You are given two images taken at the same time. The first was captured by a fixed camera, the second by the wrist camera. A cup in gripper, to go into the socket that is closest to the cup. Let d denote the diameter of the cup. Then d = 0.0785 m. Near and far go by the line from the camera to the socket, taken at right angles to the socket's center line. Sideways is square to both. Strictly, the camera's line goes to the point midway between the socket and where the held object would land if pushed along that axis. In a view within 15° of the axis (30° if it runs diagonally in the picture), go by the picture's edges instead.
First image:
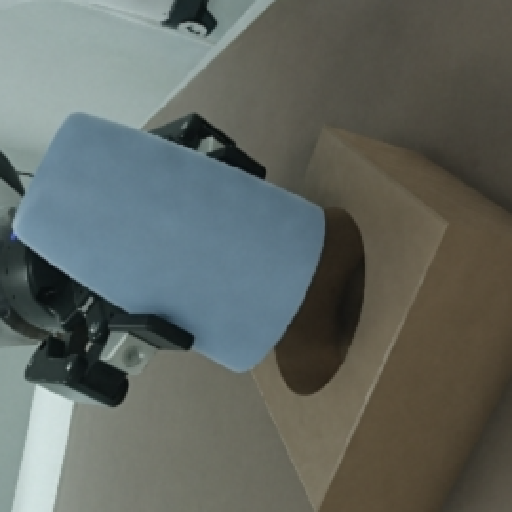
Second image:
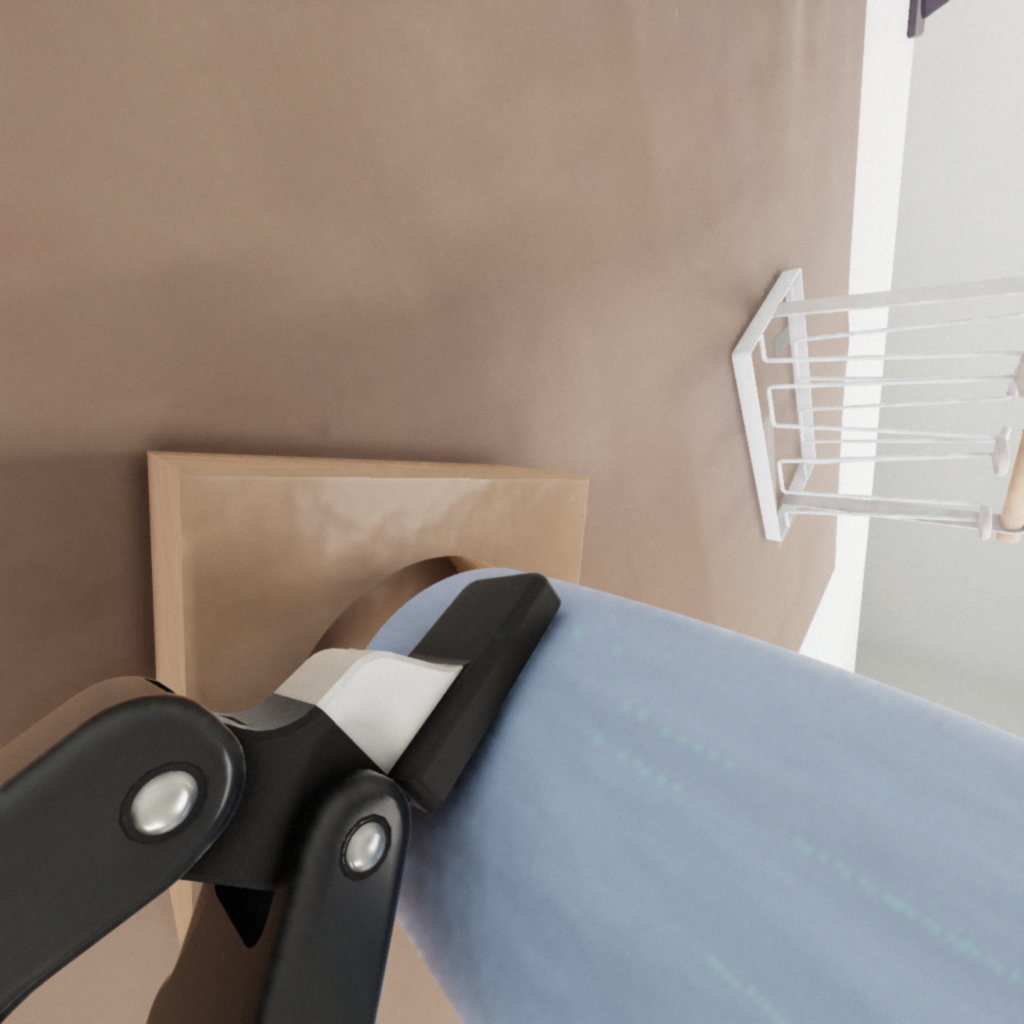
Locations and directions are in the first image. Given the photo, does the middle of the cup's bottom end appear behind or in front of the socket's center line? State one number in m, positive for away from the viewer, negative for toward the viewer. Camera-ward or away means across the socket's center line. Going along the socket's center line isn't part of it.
-0.004
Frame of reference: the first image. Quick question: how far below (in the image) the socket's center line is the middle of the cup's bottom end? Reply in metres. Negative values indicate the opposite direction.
-0.002
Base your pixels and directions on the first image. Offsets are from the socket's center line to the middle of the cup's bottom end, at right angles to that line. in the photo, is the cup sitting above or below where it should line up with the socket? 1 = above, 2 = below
1
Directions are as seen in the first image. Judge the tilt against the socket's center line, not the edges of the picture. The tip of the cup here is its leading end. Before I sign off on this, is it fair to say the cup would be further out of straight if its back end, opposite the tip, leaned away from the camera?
Yes
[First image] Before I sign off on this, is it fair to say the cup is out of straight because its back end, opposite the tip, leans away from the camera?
Yes
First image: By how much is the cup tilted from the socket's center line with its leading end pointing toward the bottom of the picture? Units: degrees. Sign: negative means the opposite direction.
14
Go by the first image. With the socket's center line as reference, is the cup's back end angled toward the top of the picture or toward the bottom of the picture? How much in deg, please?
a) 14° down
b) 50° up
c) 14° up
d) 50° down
c
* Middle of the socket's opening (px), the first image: (314, 300)
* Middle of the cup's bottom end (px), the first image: (275, 288)
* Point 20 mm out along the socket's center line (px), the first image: (273, 291)
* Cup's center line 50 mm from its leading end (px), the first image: (171, 236)
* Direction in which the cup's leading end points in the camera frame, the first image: [0.86, 0.43, 0.25]
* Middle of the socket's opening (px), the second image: (432, 694)
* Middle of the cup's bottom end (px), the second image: (486, 715)
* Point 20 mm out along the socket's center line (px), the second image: (474, 728)
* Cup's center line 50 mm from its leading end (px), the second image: (631, 816)
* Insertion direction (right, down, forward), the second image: [-0.69, -0.16, 0.71]
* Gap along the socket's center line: 0.021 m
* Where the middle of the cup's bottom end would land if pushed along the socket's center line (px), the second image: (441, 681)
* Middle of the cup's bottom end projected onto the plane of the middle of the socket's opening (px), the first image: (319, 297)
